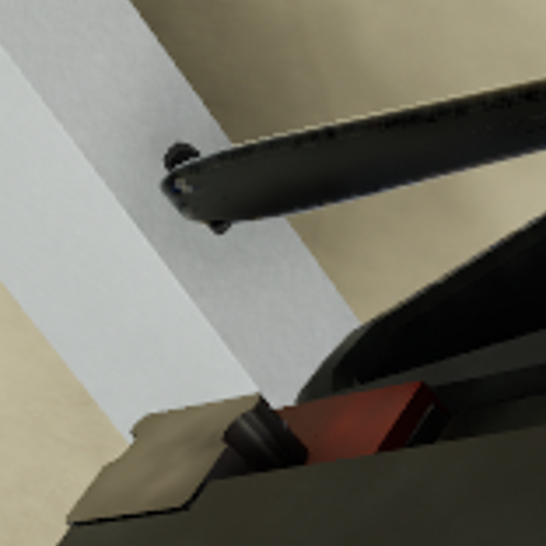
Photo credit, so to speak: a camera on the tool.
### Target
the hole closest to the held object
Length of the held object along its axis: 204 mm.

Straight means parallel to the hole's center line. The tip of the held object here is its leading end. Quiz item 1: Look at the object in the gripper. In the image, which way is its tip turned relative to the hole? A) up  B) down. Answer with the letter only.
B
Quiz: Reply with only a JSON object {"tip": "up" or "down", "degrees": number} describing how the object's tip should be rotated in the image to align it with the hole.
{"tip": "up", "degrees": 9.4}
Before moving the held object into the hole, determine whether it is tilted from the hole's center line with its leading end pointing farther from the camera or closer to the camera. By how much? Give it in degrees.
1.8 degrees farther
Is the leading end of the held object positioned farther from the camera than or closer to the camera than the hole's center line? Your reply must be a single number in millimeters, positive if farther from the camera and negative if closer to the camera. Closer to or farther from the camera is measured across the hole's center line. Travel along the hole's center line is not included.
-7
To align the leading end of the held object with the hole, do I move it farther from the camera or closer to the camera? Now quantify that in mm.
7 mm farther
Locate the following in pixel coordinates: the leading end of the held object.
(169, 201)
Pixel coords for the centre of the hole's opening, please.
(202, 186)
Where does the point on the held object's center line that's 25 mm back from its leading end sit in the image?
(310, 164)
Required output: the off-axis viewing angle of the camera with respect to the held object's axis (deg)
34.5
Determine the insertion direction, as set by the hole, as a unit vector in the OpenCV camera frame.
[-0.62, 0.05, 0.79]
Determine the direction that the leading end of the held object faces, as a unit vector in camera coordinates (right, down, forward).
[-0.59, 0.21, 0.78]
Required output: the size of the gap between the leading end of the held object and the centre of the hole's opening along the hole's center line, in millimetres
4
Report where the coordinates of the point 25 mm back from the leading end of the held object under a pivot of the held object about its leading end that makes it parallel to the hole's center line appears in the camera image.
(317, 207)
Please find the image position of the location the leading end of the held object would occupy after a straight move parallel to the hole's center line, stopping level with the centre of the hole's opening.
(146, 200)
